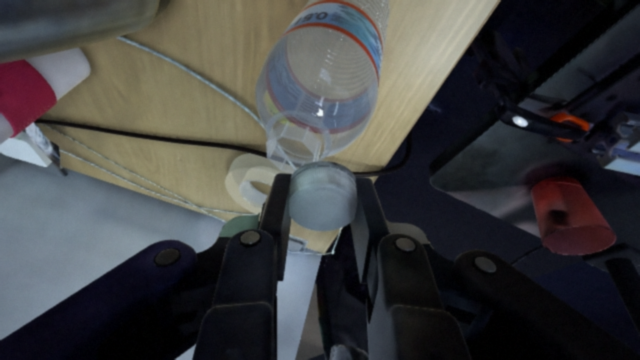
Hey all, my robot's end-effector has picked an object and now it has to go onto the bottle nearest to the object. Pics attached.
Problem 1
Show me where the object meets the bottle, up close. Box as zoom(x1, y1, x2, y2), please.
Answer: zoom(230, 80, 440, 290)
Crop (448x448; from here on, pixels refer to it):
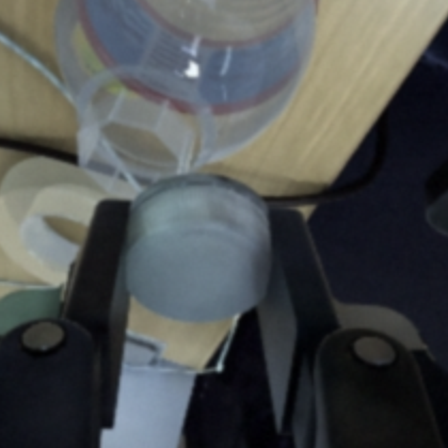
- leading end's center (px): (198, 230)
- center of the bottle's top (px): (130, 162)
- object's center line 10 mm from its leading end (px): (198, 268)
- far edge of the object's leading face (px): (180, 278)
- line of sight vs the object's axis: 44°
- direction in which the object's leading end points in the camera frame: [0.00, -0.67, 0.74]
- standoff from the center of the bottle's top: 8.9 mm
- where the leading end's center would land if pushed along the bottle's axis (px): (207, 197)
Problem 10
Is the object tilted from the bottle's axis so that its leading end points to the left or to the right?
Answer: left
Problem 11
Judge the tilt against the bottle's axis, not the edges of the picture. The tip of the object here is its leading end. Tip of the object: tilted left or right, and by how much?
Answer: Left by 10°
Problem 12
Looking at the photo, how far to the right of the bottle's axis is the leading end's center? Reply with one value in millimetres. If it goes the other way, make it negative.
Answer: 17.0
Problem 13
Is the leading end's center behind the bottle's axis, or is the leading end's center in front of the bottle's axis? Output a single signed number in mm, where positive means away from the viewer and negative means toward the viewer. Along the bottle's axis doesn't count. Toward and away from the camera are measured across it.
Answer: 2.3
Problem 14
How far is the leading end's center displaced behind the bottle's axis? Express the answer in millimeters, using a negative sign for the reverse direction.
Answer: 2.3
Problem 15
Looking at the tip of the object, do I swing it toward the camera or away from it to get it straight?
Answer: Toward
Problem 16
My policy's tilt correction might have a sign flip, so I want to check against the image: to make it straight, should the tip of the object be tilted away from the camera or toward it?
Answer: The tip should be tilted toward the camera.
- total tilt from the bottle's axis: 14°
